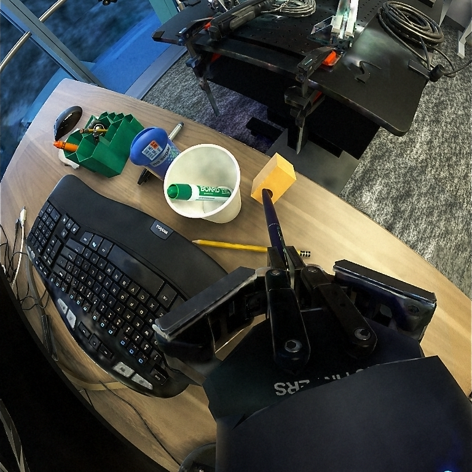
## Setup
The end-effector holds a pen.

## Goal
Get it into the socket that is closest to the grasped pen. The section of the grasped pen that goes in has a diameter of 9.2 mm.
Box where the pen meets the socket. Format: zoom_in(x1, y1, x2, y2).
zoom_in(220, 120, 320, 220)
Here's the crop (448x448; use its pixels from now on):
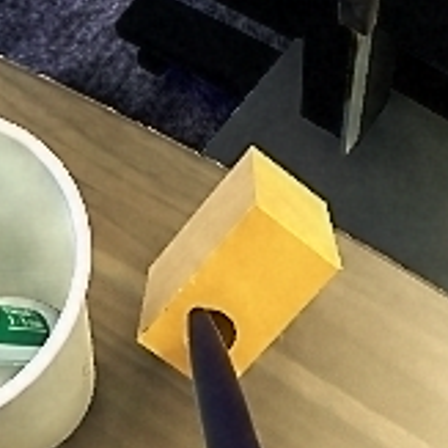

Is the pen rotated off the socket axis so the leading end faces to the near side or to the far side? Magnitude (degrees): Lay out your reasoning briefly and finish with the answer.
If it were straight, the pen would be seen about 25° from end-on
It's seen about 27° from end-on
Its back end leans 27 - 25 = 2° to the far side, so its leading end points to the near side
Answer: near side, 2°

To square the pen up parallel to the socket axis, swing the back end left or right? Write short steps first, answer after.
Leading end at [198, 316]
50 mm back along its center line: [227, 427]
If it were straight, that would be at [190, 422]
The difference has a component of 37.0 px right
At about 4.99 px/mm, that's 37.0 / 4.99 = 7.4 mm
Its back end leans asin(7.4 / 50) = 9° that way, so its leading end points left
Answer: left

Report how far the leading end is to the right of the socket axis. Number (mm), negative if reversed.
-2.8

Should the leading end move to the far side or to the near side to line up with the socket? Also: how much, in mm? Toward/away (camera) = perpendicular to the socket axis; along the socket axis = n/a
far side, 8.0 mm

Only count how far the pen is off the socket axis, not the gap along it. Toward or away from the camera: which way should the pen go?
Away from the camera
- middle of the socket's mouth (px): [208, 333]
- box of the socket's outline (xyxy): [181, 309, 236, 358]
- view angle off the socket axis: 26°
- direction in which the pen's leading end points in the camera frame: [-0.02, -0.61, 0.80]
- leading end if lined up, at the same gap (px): [208, 346]
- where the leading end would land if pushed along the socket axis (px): [199, 304]
